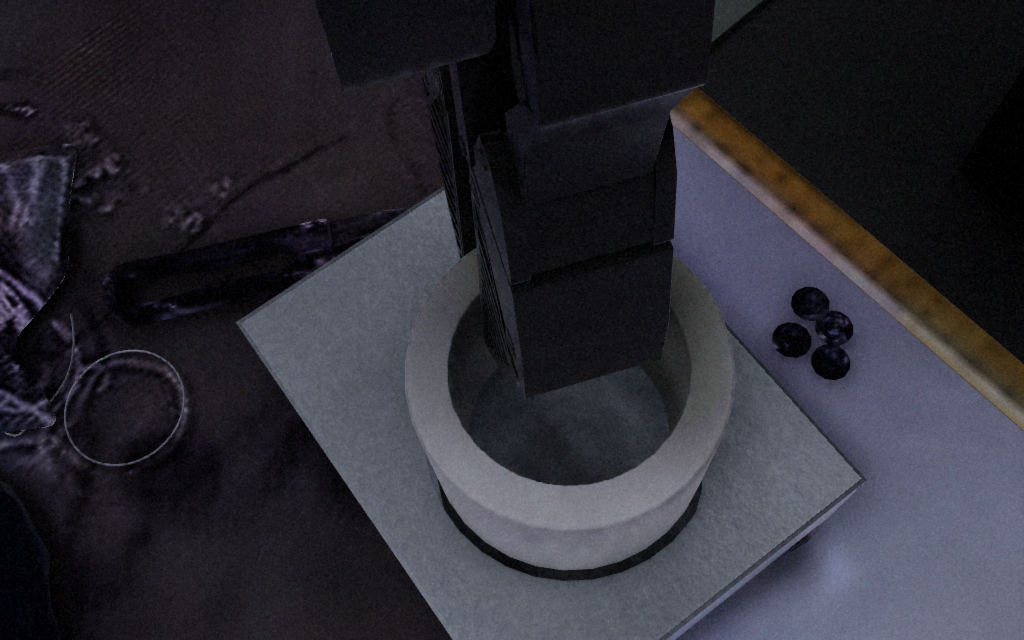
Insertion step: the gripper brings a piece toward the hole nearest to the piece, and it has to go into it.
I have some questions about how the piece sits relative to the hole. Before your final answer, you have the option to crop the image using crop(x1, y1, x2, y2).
crop(230, 60, 810, 640)
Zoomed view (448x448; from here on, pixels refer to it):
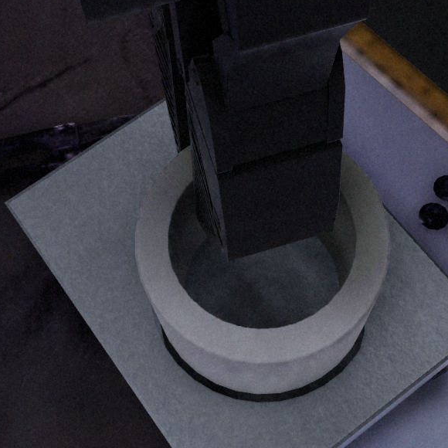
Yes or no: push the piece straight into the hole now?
Yes. It's lined up and straight, so guide it straight in.
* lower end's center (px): (261, 287)
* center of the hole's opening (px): (261, 288)
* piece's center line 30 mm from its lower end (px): (261, 255)
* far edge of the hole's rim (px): (261, 186)
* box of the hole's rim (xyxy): [150, 186, 375, 402]
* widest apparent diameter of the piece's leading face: 213 px
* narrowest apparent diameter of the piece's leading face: 204 px
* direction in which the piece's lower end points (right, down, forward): [0.05, 0.38, 0.92]
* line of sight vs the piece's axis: 16 degrees
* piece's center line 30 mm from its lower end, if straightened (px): (261, 254)
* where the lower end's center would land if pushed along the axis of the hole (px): (261, 287)
